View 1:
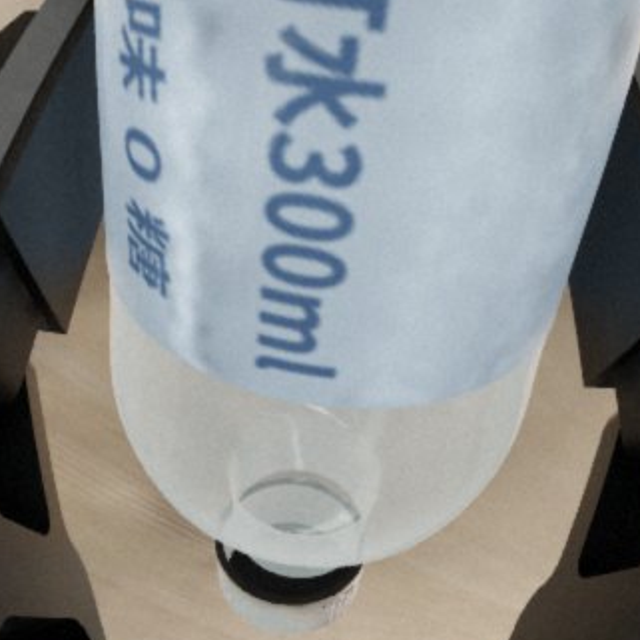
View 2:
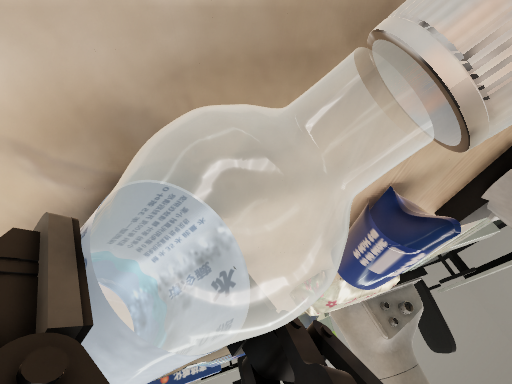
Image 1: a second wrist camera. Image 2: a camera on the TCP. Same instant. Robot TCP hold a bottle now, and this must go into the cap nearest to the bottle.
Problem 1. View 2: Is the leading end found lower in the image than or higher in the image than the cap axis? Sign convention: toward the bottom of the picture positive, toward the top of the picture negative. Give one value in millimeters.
-2.4
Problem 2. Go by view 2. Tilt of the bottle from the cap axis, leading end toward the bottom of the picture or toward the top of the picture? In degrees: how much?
up, 1°
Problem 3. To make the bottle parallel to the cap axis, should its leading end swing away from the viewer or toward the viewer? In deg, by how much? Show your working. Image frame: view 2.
If it were straight, the bottle would be seen about 79° from end-on
It's seen about 75° from end-on
Its rear end leans 79 - 75 = 4° toward the viewer, so its leading end points away from the viewer
Answer: toward, 4°
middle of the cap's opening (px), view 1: [290, 537]
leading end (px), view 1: [298, 521]
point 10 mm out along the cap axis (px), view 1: [291, 511]
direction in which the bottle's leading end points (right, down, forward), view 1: [-0.09, 0.81, 0.58]
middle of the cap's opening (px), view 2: [412, 94]
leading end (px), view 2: [390, 97]
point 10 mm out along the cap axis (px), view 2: [369, 126]
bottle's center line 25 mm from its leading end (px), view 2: [299, 167]
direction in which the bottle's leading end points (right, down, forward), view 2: [0.74, -0.58, -0.34]
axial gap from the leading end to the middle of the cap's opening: 3.3 mm
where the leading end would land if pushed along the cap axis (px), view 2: [405, 86]
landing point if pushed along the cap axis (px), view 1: [297, 529]
